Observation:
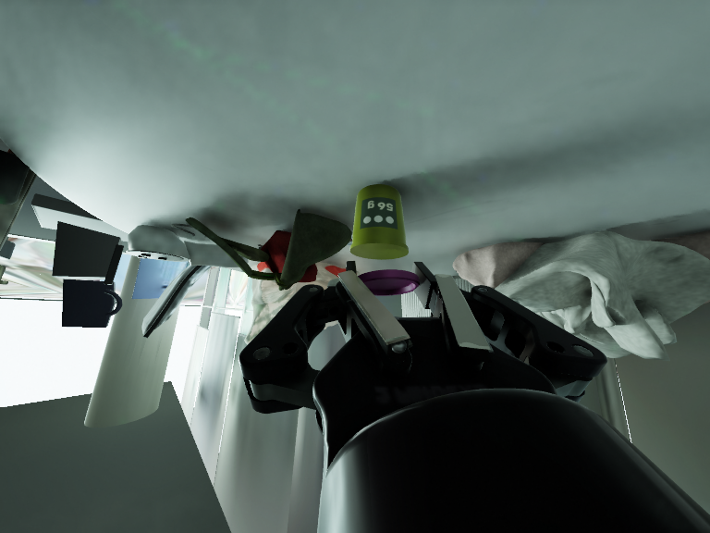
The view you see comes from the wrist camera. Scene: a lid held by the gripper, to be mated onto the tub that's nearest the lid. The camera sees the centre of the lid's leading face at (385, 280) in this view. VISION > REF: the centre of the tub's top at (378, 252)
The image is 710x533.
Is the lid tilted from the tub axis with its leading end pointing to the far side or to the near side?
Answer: far side
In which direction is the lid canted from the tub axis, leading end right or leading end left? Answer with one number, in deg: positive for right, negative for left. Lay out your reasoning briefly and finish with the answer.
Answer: Leading end at (385, 280)
10 mm back along its center line: (386, 293)
If it were straight, that would be at (385, 293)
The difference has a component of 1.1 px right
At about 1.32 px/mm, that's 1.1 / 1.32 = 0.8 mm
Its rear end leans asin(0.8 / 10) = 5° that way, so its leading end points left
=> -5
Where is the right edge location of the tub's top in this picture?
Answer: (409, 253)
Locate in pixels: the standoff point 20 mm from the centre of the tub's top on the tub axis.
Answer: (378, 277)
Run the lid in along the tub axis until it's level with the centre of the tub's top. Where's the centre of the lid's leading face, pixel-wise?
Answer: (386, 253)
